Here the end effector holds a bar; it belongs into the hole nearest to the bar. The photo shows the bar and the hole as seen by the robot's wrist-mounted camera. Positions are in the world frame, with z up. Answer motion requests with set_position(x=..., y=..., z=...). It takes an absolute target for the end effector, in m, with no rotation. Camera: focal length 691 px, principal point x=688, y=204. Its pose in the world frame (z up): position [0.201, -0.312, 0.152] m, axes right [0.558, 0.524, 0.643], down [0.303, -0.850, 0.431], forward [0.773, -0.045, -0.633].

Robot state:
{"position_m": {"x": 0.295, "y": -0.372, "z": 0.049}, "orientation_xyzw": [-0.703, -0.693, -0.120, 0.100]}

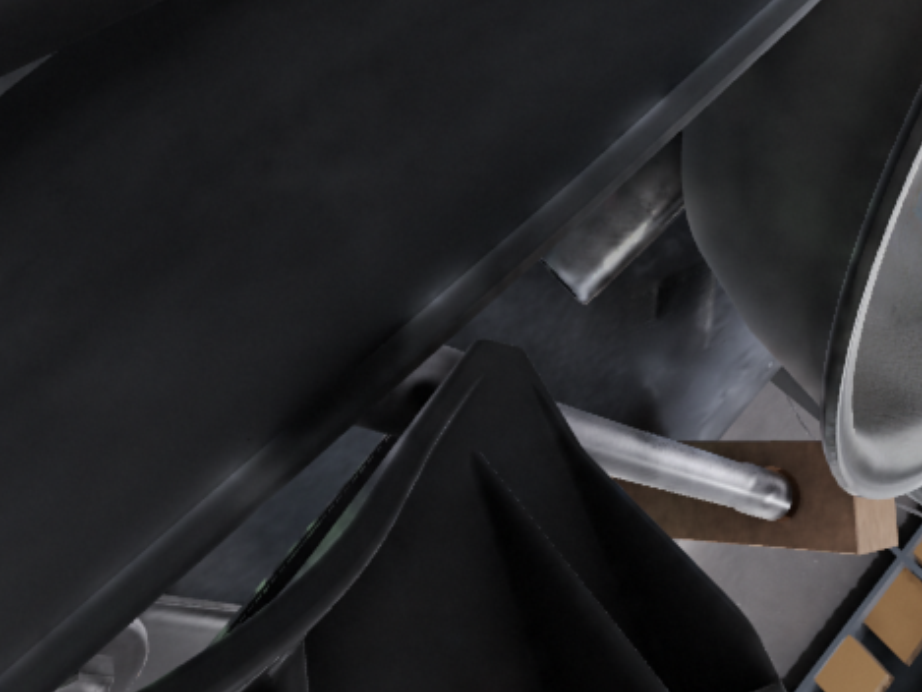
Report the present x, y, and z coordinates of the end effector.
{"x": 0.295, "y": -0.372, "z": 0.049}
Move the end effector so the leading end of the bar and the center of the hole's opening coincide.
set_position(x=0.298, y=-0.372, z=0.048)
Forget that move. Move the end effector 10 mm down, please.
set_position(x=0.295, y=-0.372, z=0.039)
